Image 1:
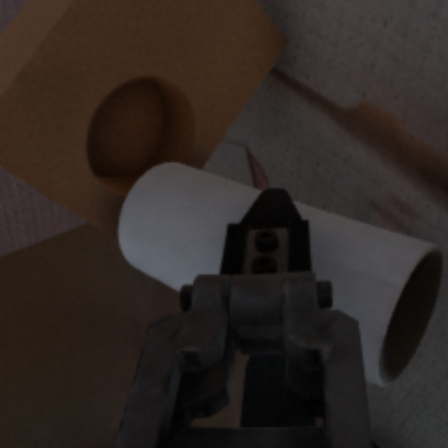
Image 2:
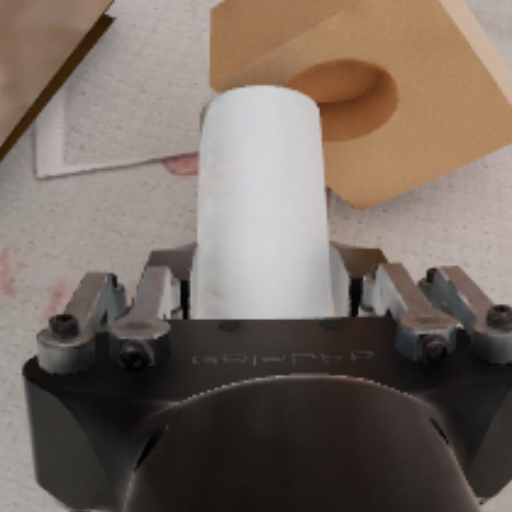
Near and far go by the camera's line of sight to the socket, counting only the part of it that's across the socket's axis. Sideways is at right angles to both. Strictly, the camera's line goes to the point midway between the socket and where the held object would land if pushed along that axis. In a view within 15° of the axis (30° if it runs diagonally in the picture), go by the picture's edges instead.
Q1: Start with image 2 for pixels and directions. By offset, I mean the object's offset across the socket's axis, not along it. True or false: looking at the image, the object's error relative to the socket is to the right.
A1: False

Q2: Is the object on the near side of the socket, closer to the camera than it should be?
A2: Yes

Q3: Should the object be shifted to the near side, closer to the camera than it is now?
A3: No

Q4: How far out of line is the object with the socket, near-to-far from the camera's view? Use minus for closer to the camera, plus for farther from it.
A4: -6 mm

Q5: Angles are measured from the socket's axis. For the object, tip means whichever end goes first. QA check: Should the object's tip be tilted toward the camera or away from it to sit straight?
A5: The tip should be tilted 12° away from the camera.

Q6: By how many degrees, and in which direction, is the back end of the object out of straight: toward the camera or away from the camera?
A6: 12°, away from the camera

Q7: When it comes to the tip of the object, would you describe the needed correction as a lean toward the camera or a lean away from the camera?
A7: Away

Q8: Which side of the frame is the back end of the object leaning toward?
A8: Left

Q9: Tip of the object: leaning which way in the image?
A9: Right
